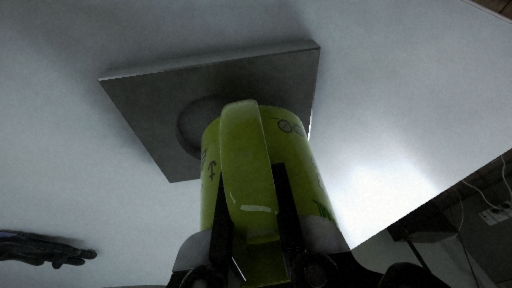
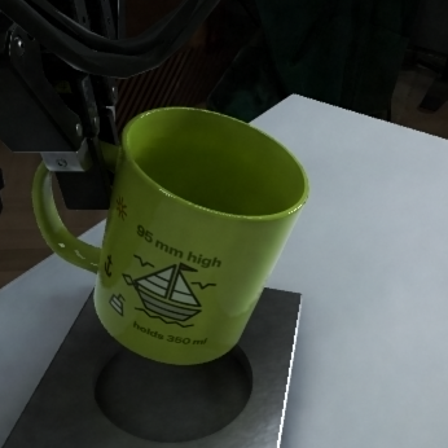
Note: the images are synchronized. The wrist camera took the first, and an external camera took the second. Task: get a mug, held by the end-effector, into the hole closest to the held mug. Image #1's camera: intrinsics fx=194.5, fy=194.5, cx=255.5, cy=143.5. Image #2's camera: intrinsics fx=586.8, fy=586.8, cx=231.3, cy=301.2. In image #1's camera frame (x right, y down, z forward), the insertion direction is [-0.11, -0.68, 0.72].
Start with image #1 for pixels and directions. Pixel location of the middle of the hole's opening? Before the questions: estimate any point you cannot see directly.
(222, 134)
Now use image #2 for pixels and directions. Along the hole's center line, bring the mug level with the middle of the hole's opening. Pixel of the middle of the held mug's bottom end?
(171, 336)
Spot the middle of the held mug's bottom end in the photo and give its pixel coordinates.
(171, 305)
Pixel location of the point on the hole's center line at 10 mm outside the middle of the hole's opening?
(173, 362)
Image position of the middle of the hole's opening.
(173, 375)
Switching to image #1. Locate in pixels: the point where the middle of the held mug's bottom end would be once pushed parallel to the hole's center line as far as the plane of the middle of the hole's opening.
(250, 123)
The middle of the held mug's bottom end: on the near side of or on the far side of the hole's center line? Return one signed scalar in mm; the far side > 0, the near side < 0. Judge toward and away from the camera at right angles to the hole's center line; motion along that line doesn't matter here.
-12.1
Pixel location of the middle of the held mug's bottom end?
(253, 140)
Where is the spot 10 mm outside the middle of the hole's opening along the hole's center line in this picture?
(222, 141)
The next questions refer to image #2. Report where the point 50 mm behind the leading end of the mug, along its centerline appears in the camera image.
(193, 235)
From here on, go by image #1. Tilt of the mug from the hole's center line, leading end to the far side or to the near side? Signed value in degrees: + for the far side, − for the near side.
-13
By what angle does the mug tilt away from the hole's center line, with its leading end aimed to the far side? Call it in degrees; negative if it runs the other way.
-13
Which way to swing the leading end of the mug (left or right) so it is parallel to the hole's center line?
right
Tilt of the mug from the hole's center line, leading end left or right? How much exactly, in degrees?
left, 2 deg
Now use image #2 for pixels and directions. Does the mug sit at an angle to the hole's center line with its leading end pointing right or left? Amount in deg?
left, 13 deg
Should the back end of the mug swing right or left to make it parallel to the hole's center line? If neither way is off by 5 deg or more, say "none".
left
